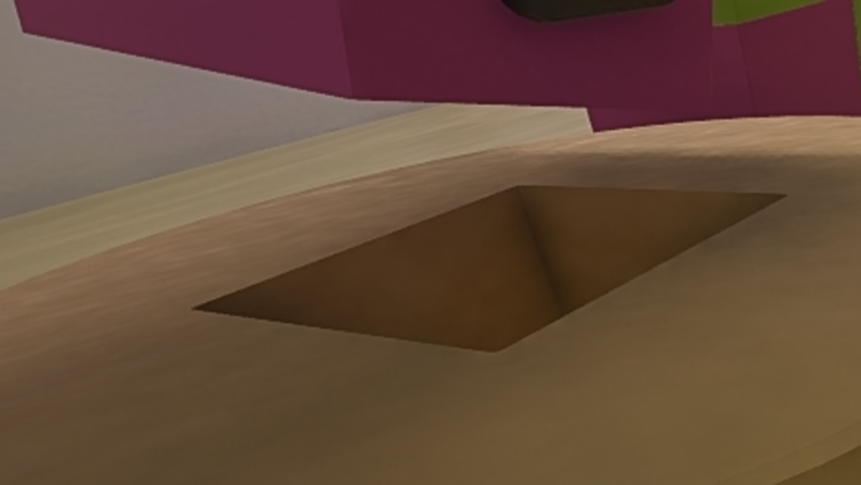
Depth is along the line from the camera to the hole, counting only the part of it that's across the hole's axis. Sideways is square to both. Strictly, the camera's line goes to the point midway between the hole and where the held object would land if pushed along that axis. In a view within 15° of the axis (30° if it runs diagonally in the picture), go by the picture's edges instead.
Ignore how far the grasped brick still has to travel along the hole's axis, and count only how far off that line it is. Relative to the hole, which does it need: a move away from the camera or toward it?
toward
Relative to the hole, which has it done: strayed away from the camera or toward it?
away
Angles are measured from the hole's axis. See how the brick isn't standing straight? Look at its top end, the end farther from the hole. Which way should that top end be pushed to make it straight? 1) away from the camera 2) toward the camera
2
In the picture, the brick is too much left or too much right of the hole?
Too much left
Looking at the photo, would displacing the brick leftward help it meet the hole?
No
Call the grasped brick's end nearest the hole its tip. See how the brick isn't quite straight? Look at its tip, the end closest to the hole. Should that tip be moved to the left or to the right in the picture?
Right
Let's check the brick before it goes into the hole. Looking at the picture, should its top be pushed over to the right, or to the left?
Left
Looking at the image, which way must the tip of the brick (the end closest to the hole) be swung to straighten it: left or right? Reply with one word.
right
